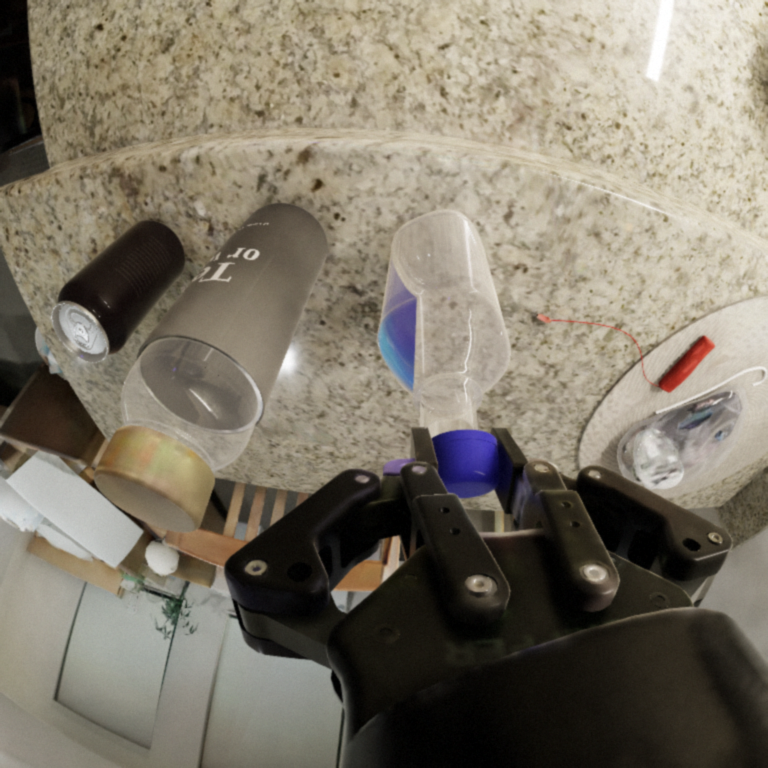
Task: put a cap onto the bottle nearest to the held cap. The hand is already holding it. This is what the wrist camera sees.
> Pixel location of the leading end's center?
(461,444)
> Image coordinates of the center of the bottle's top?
(448,435)
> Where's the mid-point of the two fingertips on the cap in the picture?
(456,448)
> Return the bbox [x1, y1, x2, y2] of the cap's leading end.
[425, 429, 496, 458]
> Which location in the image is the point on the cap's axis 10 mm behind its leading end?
(462,467)
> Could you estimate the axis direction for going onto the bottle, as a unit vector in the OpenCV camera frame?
[0.08, -0.71, 0.70]
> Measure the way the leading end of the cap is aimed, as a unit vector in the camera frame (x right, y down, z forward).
[0.03, -0.84, 0.54]
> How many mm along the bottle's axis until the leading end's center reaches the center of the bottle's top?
5.4 mm
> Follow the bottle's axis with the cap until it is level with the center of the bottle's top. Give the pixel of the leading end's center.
(460,434)
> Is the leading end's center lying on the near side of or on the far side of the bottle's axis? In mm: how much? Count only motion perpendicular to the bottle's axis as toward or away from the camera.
0.0 mm
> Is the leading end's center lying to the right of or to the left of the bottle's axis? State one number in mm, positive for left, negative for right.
-5.1
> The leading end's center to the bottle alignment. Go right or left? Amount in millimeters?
5.1 mm left
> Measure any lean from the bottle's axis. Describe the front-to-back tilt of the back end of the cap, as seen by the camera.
Leaning away from the camera
